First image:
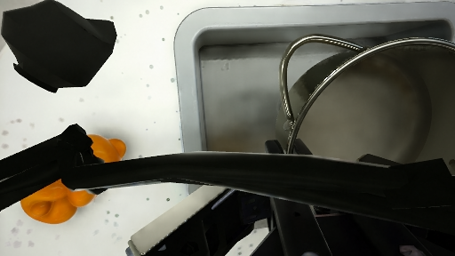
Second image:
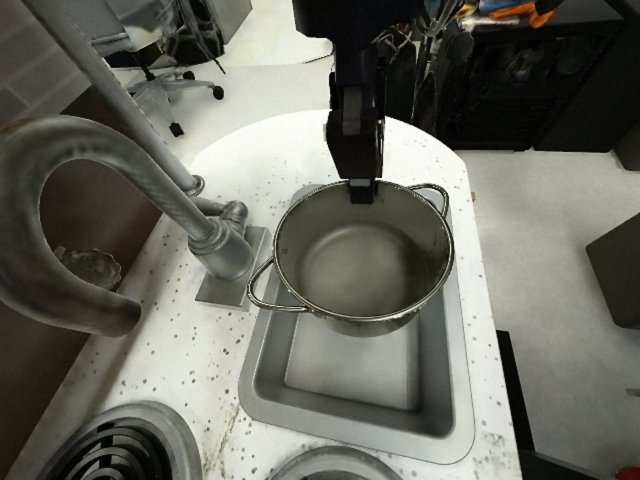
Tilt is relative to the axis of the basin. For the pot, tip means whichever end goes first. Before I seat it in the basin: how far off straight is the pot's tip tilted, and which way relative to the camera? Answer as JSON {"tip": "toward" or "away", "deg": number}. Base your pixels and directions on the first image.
{"tip": "away", "deg": 6}

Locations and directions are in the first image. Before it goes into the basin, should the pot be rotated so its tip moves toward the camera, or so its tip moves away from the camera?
It should be rotated so its tip moves toward the camera.

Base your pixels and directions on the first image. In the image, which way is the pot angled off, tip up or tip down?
Tip up

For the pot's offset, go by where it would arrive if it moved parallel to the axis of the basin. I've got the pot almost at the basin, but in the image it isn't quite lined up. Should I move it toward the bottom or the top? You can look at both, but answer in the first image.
bottom

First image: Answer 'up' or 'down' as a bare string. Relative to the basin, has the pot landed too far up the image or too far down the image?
up

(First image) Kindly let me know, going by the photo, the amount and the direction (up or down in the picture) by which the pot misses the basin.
Up, 1 mm
